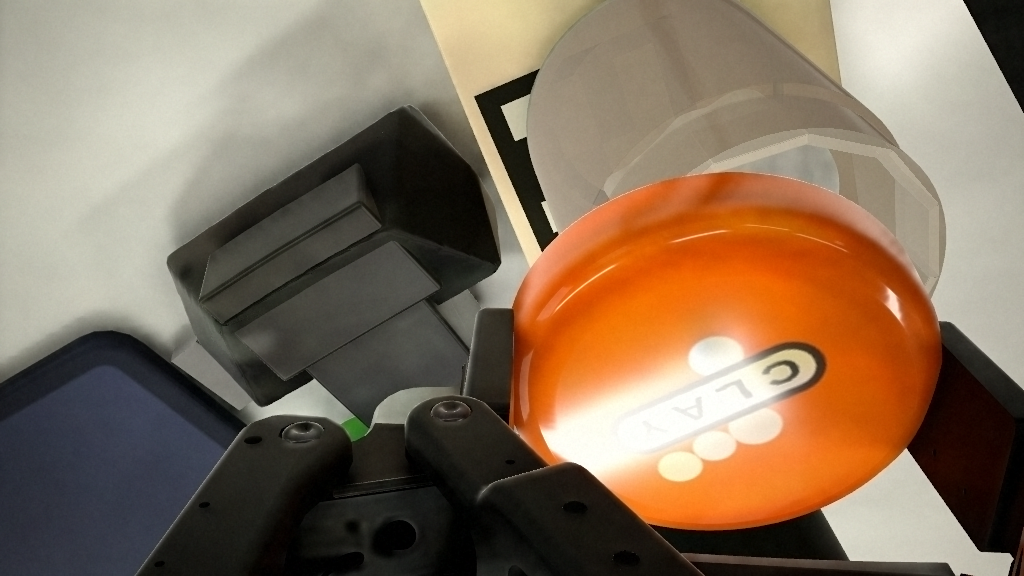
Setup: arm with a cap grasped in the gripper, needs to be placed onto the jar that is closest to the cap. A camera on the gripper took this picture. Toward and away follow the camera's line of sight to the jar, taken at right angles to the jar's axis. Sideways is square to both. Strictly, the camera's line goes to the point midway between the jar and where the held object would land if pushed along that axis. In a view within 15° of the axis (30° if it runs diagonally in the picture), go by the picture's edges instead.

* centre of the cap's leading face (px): [709, 345]
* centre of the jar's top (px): [778, 292]
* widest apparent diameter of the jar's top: 350 px
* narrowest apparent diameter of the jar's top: 255 px
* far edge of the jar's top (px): [836, 393]
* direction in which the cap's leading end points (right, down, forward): [0.05, -0.61, 0.79]
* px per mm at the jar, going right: 5.4
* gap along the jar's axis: 12.3 mm
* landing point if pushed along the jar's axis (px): [688, 306]
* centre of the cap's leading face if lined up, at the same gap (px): [805, 330]

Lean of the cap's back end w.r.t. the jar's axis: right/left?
left

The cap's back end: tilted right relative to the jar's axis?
no
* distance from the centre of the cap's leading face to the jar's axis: 17.7 mm
